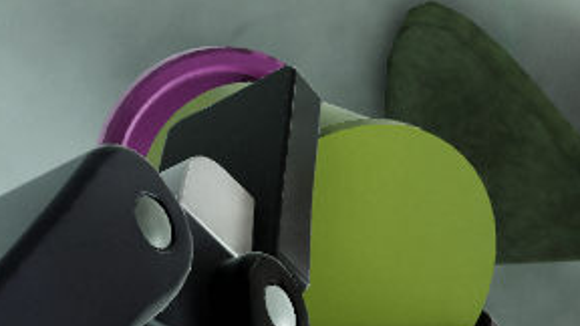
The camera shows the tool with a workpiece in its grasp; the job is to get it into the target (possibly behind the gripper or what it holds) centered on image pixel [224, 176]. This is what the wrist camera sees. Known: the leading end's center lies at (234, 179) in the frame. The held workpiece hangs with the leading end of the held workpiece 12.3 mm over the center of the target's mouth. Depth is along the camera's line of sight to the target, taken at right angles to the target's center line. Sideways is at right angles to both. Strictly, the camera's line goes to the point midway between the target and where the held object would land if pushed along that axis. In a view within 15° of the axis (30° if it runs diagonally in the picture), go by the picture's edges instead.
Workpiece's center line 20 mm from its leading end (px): (280, 218)
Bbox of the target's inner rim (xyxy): [117, 67, 323, 282]
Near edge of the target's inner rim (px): (130, 127)
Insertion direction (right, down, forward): [-0.38, -0.16, 0.91]
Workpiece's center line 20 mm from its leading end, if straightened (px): (276, 200)
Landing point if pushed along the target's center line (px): (213, 168)

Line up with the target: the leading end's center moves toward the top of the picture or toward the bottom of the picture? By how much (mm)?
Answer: 0 mm

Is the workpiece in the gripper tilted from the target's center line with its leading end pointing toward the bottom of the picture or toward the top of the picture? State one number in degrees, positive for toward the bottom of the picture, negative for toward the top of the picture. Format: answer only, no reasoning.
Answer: -6

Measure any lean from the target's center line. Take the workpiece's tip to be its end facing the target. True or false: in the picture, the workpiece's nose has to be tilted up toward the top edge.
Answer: False

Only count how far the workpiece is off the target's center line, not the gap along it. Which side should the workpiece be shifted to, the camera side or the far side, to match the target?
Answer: The far side, 3 mm.

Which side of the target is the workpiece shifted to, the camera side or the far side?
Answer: The camera side, 3 mm.

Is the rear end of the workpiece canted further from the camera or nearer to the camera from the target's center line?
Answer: Further
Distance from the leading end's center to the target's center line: 3 mm
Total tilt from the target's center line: 9 degrees
